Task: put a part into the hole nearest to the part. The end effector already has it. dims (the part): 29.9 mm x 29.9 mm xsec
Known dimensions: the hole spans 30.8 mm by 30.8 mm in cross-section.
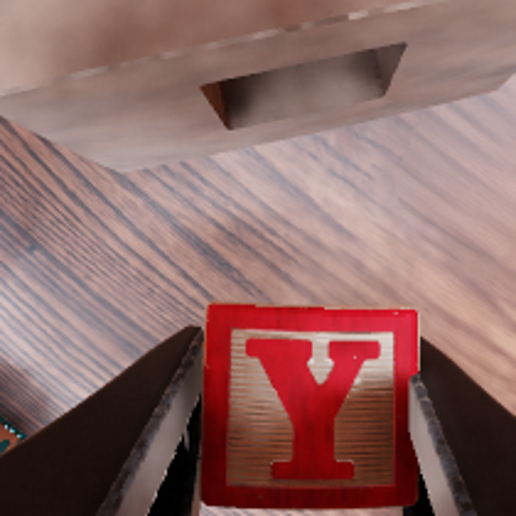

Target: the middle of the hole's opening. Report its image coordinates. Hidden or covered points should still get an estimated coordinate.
(305, 92)
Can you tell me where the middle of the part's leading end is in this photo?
(306, 308)
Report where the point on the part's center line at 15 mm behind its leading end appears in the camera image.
(305, 399)
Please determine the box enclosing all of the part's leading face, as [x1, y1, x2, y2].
[204, 299, 421, 312]
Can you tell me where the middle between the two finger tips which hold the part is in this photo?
(305, 386)
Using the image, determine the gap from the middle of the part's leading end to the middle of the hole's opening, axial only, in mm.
34.7
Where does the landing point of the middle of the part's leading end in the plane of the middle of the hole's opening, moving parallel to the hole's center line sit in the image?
(261, 105)
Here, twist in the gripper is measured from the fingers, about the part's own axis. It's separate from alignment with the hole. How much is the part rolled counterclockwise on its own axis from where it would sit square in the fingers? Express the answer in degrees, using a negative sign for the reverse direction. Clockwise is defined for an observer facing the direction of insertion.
-5
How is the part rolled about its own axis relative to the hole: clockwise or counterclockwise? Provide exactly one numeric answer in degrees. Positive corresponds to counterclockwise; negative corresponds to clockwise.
-5
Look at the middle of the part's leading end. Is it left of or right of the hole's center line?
left
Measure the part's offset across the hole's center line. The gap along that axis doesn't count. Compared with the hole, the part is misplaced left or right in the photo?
Left
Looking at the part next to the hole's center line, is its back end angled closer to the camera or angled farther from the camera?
closer
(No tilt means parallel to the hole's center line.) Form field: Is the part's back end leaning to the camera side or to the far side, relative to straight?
The back end leans 8° to the camera side.
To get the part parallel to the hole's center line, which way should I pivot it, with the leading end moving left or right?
left
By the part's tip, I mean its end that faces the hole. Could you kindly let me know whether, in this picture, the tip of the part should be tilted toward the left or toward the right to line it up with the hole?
The tip should be tilted toward the left.
